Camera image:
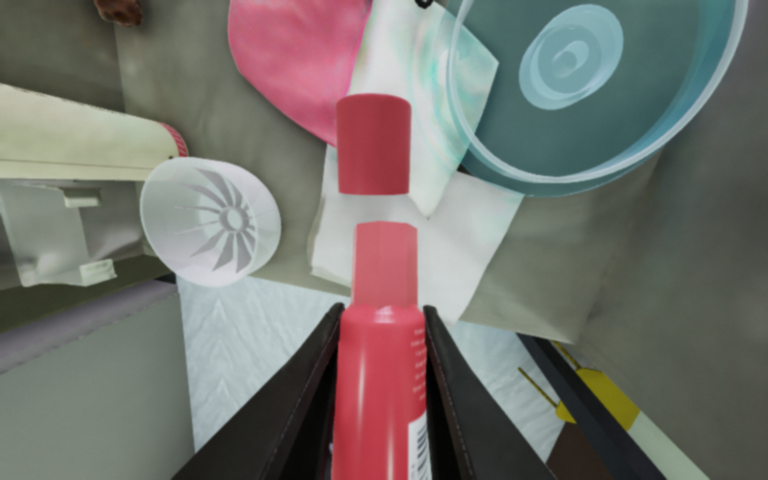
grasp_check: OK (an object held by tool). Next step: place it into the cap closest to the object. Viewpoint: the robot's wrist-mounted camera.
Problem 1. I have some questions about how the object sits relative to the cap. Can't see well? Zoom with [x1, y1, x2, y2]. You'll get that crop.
[240, 110, 600, 470]
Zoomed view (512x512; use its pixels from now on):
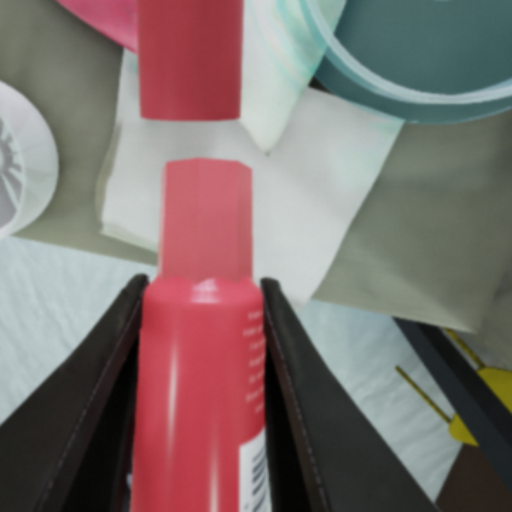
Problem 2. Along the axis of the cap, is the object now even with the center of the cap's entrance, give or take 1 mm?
no
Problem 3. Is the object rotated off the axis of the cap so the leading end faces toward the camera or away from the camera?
away
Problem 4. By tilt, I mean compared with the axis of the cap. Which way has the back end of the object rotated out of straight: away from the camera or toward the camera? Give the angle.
Toward the camera, 25.9°
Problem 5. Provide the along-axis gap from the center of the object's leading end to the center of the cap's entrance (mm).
15.0 mm
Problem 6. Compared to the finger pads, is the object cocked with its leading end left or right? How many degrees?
left, 0.3°
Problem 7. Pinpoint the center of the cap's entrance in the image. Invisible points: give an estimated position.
(190, 116)
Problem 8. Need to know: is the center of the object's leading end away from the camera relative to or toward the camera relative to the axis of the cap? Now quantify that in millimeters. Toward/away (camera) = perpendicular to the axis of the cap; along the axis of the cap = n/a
Hard to tell from this view: probably between 35.0 mm toward and 10.0 mm toward. I'd look again from closer, or from another side.
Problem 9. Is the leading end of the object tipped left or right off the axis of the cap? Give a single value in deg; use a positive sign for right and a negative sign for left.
1.4
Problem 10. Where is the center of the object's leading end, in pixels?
(206, 168)
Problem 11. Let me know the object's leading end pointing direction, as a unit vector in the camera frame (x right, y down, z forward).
[0.02, -0.99, 0.17]
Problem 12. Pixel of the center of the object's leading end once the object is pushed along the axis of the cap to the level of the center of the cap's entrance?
(206, 120)
